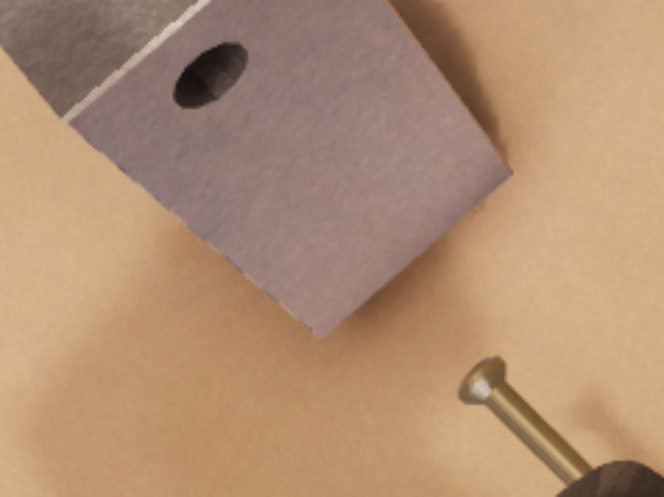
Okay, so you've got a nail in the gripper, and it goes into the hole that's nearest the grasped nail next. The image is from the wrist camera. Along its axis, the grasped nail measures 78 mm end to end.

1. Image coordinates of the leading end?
x=474, y=372
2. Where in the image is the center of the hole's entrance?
x=210, y=75
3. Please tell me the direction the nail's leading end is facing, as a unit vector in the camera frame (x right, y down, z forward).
[-0.71, -0.70, 0.10]
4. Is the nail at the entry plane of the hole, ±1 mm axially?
No
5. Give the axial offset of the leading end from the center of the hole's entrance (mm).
34 mm
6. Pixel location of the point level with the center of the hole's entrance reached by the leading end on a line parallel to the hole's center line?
x=226, y=80
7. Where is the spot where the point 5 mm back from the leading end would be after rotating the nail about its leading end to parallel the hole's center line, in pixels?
x=513, y=418
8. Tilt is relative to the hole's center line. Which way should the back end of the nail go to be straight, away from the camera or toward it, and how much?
Toward the camera, 9 degrees.
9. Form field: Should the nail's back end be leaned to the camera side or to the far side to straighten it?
The back end should be leaned 9° to the camera side.
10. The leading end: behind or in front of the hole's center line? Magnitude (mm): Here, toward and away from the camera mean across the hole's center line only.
Behind, 2 mm
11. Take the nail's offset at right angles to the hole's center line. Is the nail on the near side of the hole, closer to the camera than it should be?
No
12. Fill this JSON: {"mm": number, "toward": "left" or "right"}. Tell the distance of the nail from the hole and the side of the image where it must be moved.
{"mm": 1, "toward": "left"}
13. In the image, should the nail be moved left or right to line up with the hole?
Left
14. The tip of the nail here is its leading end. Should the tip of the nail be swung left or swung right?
It should be swung right.
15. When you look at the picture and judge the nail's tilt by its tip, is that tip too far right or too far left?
The tip is too far left.
